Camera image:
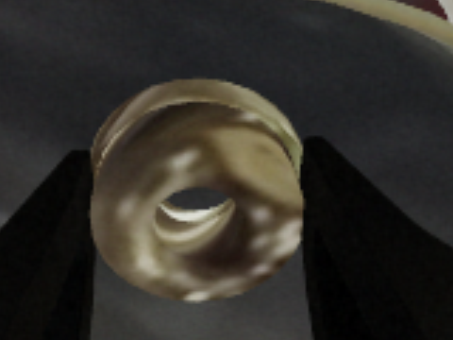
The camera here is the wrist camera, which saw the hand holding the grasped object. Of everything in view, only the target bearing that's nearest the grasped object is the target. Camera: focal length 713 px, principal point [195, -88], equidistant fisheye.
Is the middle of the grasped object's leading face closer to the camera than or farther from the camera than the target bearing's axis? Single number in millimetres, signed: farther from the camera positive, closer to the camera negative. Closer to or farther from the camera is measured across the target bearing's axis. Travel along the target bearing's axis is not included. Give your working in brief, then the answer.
Leading end at [196, 189], target bearing at [197, 205]
Gap along the axis ≈ 0.5 mm
Pushed straight on, it lands at [196, 188]
Its miss has a component of 17.7 px closer to the camera
Scale that way ≈ 4.79 px/mm
Offset = 17.7 / 4.79 = 3.7 mm
Answer: -3.7
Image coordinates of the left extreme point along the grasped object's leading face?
[96, 190]
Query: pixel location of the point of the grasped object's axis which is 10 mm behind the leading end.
[197, 223]
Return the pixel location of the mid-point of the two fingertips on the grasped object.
[196, 174]
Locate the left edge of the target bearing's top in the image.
[81, 206]
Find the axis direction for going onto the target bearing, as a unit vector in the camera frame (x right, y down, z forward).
[-0.01, -0.18, 0.98]
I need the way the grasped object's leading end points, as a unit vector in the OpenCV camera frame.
[-0.02, -0.19, 0.98]
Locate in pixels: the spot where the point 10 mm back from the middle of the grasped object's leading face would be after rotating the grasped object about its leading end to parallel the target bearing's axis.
[197, 223]
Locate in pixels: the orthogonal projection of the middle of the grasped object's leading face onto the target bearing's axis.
[197, 207]
